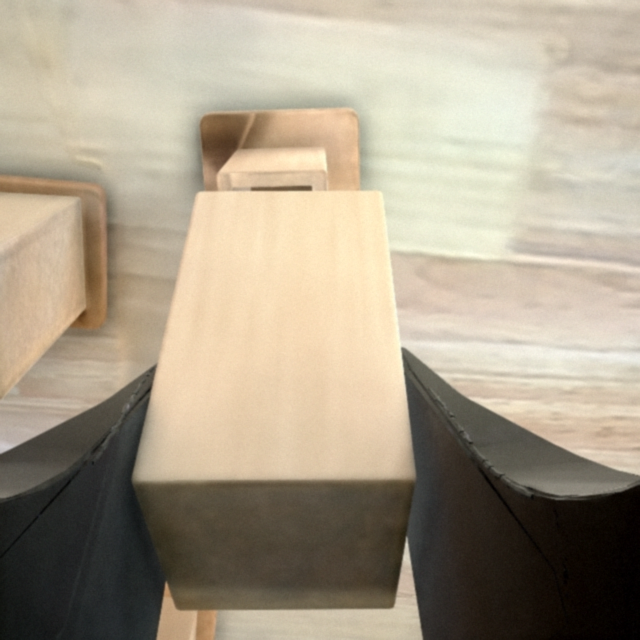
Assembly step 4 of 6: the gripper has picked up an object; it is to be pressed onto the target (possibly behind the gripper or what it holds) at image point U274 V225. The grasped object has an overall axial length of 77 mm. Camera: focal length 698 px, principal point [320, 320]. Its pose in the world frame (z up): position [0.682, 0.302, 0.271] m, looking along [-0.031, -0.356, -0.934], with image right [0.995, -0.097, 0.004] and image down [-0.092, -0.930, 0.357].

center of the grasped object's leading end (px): [293, 264]
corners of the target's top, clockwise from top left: [214, 171], [328, 168], [330, 275], [223, 278]
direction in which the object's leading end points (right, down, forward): [0.00, -0.69, 0.73]
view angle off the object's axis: 39 degrees

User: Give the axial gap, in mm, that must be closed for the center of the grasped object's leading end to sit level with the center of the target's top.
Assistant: Unclear from nearly end-on: about 20 to 42 mm. A side view would settle it.
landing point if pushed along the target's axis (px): [296, 234]

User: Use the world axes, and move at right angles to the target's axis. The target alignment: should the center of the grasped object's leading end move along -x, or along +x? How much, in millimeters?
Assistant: -x, 6.1 mm

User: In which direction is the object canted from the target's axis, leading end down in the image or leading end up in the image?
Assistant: up

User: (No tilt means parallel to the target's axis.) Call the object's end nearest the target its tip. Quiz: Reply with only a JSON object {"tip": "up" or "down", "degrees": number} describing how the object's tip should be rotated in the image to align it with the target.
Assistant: {"tip": "down", "degrees": 22}

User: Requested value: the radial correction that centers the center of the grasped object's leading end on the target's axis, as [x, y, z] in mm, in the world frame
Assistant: [-6.1, 3.3, 0.0]

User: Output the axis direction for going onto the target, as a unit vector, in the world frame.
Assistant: [0.00, 0.00, -1.00]

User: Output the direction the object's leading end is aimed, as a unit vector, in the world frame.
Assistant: [0.04, 0.38, -0.92]

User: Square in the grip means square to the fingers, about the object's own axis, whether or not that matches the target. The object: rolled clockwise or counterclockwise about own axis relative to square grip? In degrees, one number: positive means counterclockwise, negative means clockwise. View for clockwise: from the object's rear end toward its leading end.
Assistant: 1

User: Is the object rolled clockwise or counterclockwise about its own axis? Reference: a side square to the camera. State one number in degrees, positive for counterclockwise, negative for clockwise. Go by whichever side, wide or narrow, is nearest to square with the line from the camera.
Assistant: 4

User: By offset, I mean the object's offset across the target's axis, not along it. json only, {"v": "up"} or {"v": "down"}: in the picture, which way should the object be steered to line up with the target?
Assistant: {"v": "up"}

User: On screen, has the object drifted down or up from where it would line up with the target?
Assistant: Down

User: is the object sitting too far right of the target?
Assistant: yes

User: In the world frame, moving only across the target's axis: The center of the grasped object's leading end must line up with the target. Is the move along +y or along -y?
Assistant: +y
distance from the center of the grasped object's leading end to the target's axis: 6.9 mm
